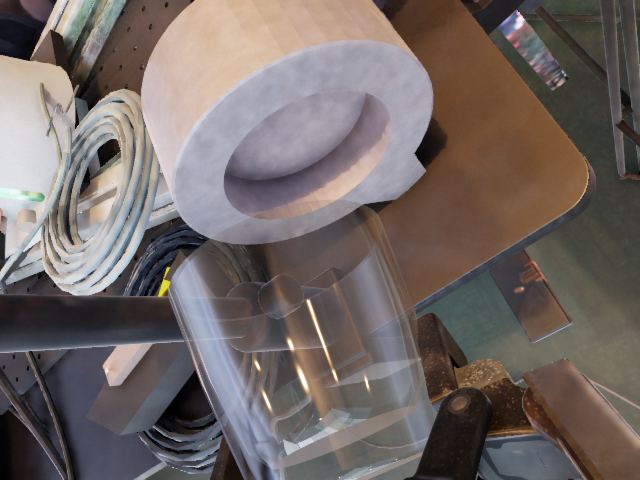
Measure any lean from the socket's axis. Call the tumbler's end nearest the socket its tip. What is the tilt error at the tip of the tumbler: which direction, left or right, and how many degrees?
Right, 3°
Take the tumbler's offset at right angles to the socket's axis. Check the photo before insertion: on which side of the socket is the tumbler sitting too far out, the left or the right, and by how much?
The left, 29 mm
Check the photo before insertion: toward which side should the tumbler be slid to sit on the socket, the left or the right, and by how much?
The right, 29 mm
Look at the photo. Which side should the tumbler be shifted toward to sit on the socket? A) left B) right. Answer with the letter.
B
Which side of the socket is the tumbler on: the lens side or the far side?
the lens side
